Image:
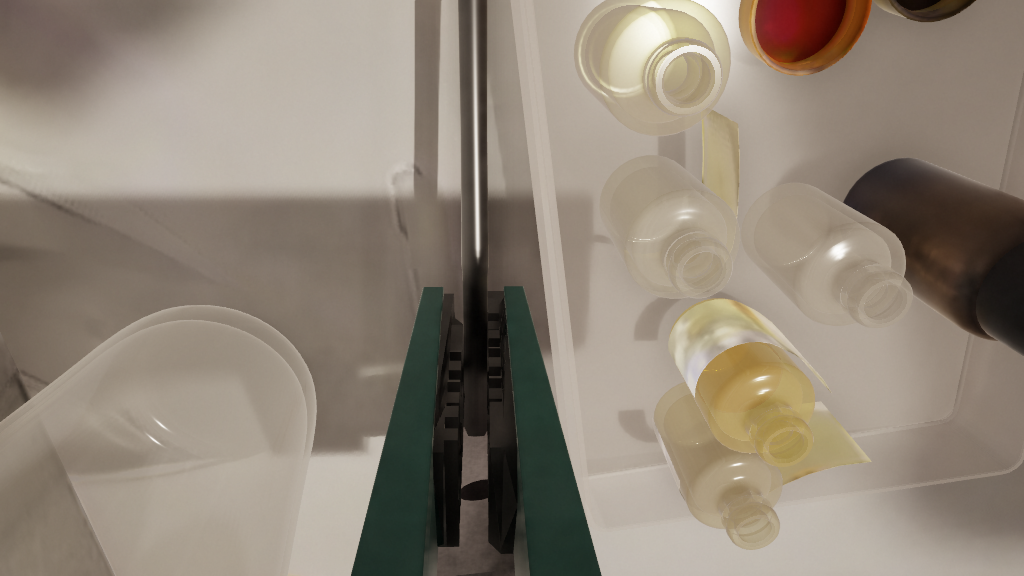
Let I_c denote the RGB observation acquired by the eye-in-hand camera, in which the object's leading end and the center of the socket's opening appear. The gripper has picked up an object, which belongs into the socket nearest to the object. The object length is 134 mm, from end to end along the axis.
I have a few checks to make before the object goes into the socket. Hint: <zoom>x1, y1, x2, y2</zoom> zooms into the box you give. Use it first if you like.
<zoom>330, 290, 610, 570</zoom>
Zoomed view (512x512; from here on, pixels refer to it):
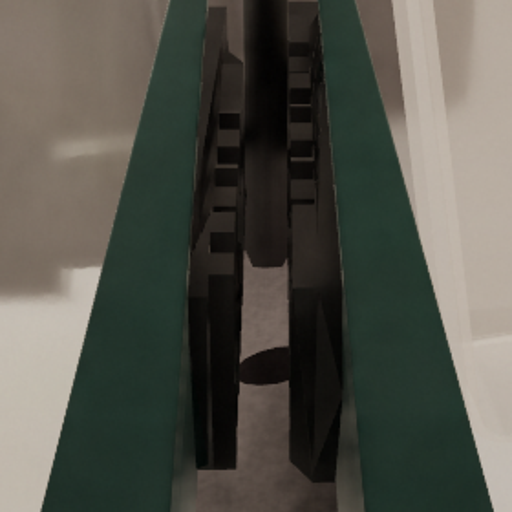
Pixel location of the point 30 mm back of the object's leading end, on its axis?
(266, 37)
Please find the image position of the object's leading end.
(268, 266)
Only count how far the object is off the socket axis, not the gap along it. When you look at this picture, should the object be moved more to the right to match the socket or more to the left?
left
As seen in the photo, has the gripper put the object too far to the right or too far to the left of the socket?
It has put it too far to the right.
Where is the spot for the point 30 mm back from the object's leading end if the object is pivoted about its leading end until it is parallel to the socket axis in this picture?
(228, 55)
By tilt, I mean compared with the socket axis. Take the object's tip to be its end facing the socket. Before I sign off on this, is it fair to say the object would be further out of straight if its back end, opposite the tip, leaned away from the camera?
Yes
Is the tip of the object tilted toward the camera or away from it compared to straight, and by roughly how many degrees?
Toward the camera, 8°
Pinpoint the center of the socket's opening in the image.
(276, 365)
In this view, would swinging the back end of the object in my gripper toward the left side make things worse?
No
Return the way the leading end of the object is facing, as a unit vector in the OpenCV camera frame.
[-0.01, 0.96, 0.29]
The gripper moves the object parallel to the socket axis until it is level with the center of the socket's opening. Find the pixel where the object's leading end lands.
(278, 322)
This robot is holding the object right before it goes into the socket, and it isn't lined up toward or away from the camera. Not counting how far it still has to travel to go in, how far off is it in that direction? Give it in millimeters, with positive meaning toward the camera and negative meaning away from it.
-7.6 mm
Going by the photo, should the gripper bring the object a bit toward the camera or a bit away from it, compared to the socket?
A bit toward the camera, 7.6 mm.
